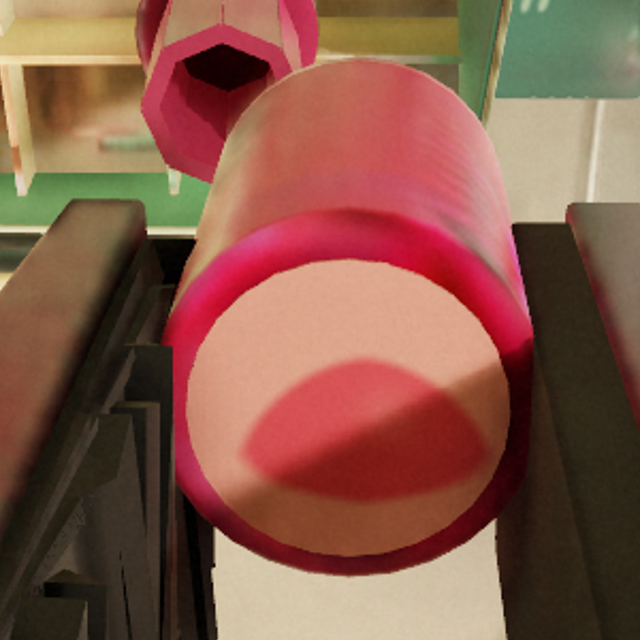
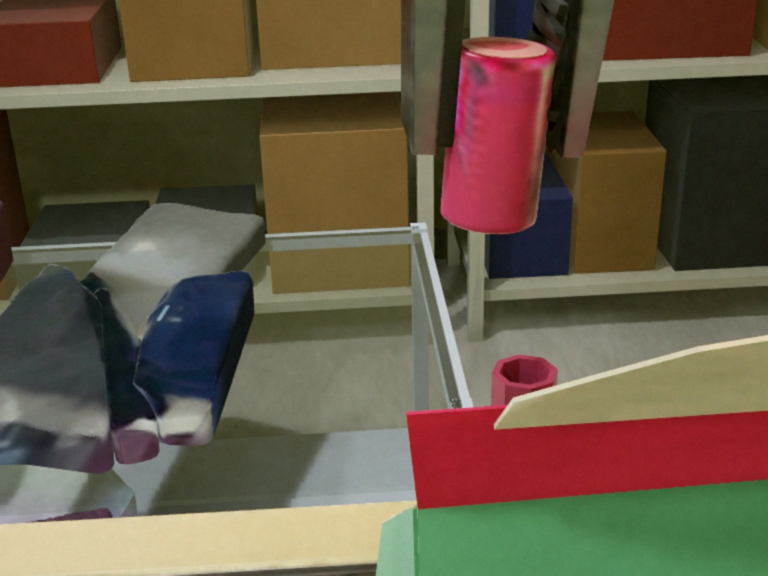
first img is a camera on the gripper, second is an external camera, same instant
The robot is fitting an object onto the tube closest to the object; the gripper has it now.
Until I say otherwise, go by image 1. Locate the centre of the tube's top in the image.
(224, 108)
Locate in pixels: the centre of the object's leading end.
(359, 201)
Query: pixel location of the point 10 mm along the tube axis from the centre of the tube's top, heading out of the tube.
(222, 141)
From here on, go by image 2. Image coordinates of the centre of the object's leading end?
(488, 216)
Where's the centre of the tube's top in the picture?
(524, 371)
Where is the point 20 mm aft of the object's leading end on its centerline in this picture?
(499, 106)
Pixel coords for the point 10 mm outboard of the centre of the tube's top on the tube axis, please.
(526, 326)
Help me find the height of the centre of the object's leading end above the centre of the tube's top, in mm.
34.6
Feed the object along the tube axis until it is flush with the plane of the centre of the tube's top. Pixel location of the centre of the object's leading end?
(484, 381)
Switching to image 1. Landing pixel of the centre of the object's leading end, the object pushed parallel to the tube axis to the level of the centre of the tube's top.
(331, 69)
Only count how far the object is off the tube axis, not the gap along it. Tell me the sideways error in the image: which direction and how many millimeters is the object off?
Right, 8.4 mm
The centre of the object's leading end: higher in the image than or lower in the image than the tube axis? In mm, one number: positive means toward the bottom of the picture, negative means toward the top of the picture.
-2.9
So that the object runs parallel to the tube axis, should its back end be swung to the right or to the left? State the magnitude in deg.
4.4° right
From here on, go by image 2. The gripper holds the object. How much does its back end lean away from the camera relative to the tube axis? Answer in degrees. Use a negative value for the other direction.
1.1
